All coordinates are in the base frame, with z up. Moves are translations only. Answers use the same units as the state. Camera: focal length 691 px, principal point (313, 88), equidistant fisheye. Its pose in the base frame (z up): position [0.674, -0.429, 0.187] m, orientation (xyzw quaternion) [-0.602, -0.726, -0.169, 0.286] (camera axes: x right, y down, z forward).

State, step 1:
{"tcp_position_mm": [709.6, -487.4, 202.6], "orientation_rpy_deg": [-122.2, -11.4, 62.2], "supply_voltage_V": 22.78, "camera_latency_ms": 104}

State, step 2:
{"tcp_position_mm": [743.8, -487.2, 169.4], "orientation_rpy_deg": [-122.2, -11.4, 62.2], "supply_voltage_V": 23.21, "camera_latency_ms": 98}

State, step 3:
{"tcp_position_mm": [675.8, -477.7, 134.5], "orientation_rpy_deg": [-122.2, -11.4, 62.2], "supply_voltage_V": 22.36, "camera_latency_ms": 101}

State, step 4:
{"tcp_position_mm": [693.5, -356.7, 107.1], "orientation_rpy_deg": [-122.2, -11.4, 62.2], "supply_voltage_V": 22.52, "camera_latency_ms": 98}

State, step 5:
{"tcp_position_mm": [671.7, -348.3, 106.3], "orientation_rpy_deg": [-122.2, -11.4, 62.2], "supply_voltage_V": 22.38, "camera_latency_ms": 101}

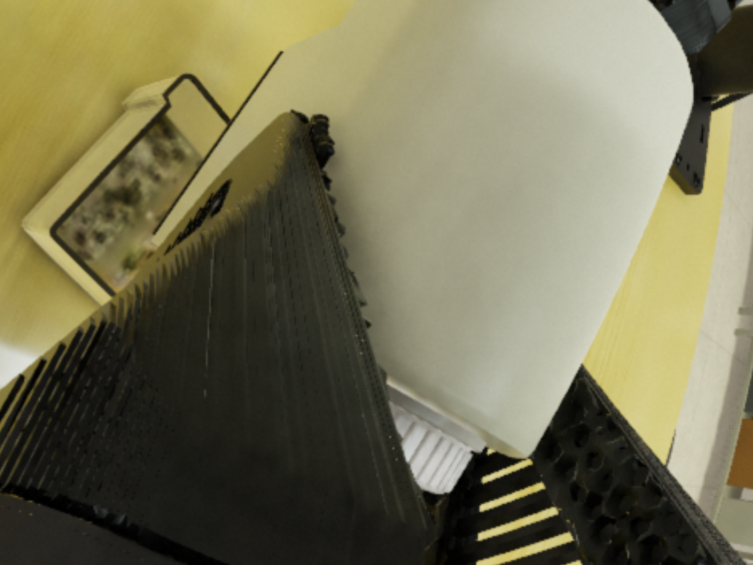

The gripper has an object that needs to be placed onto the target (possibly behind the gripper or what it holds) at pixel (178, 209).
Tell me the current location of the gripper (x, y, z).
[671.7, -348.3, 106.3]
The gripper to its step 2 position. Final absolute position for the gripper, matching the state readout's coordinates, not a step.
[743.8, -487.2, 169.4]
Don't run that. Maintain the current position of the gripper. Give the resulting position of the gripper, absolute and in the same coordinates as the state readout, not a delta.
[671.7, -348.3, 106.3]
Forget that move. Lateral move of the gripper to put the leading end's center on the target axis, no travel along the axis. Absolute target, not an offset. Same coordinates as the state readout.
[674.8, -356.9, 106.3]
